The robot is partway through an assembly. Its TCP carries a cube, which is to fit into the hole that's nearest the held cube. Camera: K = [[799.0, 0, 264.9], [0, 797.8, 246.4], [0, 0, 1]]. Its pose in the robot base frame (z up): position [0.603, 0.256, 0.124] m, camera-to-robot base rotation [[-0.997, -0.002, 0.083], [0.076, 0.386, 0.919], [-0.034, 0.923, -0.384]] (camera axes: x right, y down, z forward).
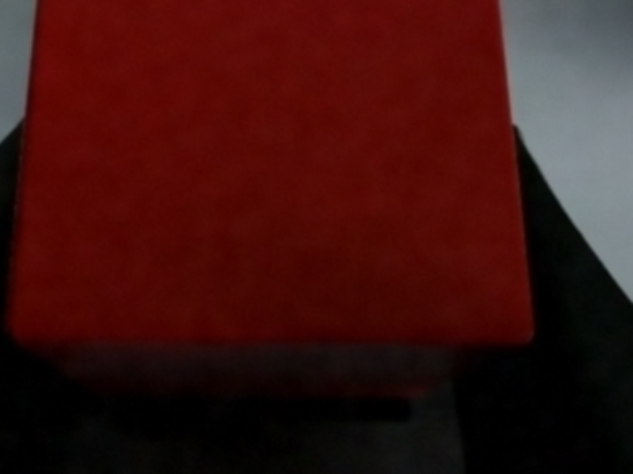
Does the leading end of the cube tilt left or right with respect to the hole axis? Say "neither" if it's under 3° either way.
neither

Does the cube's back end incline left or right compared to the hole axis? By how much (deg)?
Left, 0.5°

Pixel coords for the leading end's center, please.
x=258, y=241

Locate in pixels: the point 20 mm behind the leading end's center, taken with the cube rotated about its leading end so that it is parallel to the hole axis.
x=263, y=185

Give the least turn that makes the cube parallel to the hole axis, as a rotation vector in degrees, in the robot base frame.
[5, -1, -1]

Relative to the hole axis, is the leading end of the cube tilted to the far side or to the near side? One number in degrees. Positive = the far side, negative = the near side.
5.1

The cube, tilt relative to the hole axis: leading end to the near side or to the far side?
Far side

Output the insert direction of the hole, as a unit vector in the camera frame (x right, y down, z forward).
[-0.04, 0.38, 0.92]

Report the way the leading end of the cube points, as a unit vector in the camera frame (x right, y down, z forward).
[-0.03, 0.30, 0.95]

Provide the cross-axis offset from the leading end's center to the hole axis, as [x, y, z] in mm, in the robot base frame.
[0.5, -0.1, 0.8]

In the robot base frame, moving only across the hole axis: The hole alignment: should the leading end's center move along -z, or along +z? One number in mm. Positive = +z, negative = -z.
0.8

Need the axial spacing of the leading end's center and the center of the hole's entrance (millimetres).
8.6 mm

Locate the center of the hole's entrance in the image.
x=253, y=265

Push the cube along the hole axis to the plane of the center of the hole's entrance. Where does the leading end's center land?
x=256, y=261

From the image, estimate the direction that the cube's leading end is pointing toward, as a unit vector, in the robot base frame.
[0.11, 0.99, -0.09]

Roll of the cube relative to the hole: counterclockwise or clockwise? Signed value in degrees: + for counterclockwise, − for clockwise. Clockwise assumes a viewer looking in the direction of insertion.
1.2

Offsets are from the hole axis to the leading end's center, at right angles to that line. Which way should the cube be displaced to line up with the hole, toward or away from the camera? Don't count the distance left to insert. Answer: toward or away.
toward

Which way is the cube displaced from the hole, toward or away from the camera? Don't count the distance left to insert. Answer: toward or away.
away

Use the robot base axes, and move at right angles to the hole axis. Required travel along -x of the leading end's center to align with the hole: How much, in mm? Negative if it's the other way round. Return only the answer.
-0.5

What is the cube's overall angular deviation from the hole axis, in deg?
5.2°
